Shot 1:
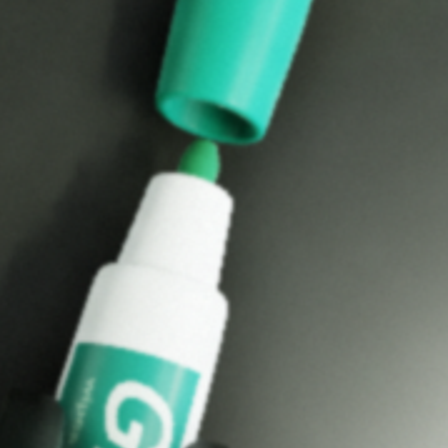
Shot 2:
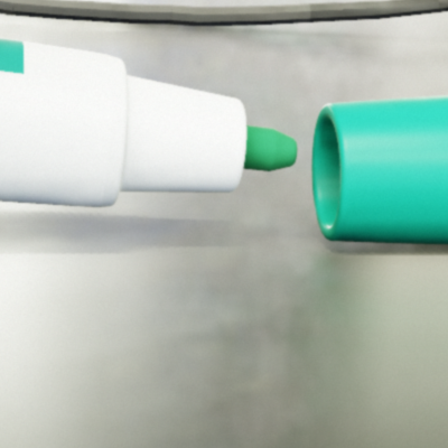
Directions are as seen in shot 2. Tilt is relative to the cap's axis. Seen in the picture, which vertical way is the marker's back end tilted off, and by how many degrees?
Up, 5°
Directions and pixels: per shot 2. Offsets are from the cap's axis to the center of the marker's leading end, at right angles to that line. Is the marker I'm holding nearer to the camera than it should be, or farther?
It's nearer than it should be.
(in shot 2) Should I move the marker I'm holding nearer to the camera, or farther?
I should move it farther.
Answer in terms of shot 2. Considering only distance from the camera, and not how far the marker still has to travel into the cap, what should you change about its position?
Move it farther from the camera
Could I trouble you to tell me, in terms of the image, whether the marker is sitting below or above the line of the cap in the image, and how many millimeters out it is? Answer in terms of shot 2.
Above, 2 mm
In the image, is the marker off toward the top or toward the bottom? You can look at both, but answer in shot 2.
Top
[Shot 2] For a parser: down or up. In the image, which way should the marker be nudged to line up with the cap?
down
